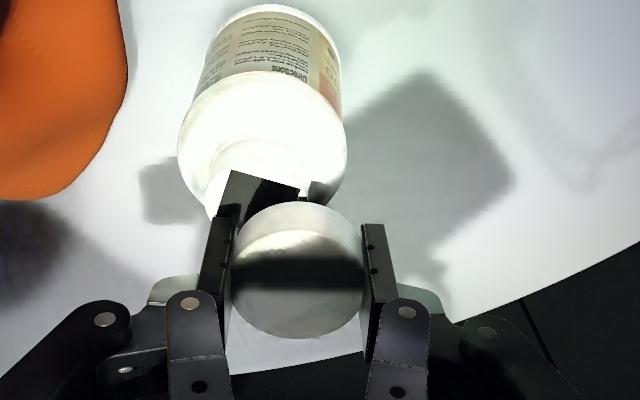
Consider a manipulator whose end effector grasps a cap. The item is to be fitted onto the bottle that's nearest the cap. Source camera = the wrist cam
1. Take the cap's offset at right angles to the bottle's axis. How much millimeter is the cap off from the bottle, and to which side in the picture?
13.8 mm to the right
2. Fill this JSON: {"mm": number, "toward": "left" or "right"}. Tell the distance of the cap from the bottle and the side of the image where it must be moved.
{"mm": 13.8, "toward": "left"}
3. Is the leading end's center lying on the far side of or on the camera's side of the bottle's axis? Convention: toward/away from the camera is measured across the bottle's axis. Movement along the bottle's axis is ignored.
far side
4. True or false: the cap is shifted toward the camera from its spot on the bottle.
False
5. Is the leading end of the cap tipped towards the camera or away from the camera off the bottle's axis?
away
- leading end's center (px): (298, 256)
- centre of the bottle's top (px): (256, 205)
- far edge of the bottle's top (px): (254, 244)
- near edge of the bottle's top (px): (258, 162)
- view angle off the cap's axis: 36.5°
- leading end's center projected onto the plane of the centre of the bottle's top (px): (299, 241)
